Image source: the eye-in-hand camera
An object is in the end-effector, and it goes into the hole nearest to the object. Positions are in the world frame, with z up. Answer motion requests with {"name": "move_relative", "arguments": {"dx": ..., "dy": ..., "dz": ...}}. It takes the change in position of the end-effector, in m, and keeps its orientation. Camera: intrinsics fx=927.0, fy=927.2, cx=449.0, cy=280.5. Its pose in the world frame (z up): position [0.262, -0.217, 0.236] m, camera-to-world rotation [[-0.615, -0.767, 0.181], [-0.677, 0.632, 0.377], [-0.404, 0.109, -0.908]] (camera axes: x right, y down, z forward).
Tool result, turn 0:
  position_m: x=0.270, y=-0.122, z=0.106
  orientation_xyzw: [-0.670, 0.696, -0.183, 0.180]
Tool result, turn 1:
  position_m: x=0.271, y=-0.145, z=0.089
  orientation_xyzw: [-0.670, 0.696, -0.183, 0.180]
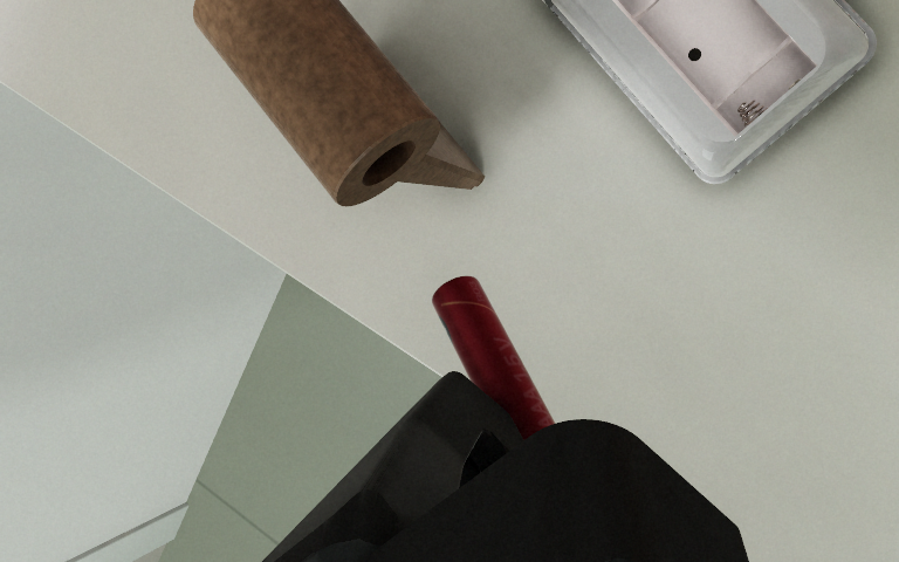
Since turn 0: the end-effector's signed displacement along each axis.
x=0.001, y=-0.023, z=-0.017
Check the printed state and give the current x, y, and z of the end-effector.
x=0.271, y=-0.145, z=0.089
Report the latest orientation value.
[-0.670, 0.696, -0.183, 0.180]
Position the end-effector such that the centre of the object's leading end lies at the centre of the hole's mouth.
{"name": "move_relative", "arguments": {"dx": 0.029, "dy": -0.003, "dz": -0.008}}
